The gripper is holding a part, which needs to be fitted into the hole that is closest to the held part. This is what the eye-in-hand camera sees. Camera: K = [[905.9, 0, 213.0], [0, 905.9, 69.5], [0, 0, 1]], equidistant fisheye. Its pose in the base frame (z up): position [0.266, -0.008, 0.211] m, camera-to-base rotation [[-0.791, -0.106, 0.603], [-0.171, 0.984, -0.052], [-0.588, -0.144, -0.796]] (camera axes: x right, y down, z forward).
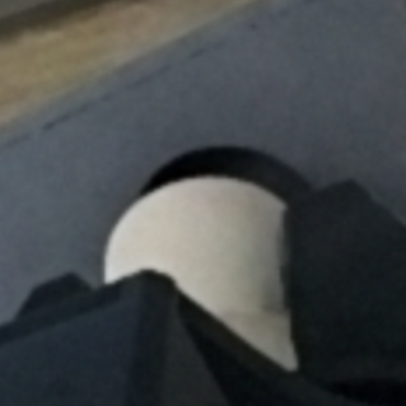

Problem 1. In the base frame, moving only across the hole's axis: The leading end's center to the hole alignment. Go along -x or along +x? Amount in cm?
-x, 0.15 cm
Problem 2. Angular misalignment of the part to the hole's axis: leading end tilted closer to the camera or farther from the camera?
Closer
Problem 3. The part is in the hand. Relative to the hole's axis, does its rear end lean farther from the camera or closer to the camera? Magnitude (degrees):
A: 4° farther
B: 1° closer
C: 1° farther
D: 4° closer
A
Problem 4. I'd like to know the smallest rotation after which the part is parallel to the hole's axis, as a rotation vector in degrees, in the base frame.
[7, 11, -1]
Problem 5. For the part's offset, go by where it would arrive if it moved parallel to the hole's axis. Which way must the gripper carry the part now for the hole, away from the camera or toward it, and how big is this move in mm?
Away from the camera, 1.3 mm.
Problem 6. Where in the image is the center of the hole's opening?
(228, 238)
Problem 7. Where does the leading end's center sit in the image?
(206, 260)
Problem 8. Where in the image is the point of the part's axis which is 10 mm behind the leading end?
(209, 300)
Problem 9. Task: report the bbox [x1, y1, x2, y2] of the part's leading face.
[106, 175, 306, 336]
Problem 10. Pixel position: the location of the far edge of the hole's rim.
(204, 319)
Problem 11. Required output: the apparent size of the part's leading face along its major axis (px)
200 px
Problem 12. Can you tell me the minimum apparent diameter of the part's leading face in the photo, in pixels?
160 px
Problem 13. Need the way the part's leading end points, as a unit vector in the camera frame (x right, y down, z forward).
[-0.05, -0.39, 0.92]
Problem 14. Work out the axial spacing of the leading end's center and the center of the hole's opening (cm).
1.16 cm
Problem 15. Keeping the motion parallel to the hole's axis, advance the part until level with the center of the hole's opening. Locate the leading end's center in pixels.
(217, 227)
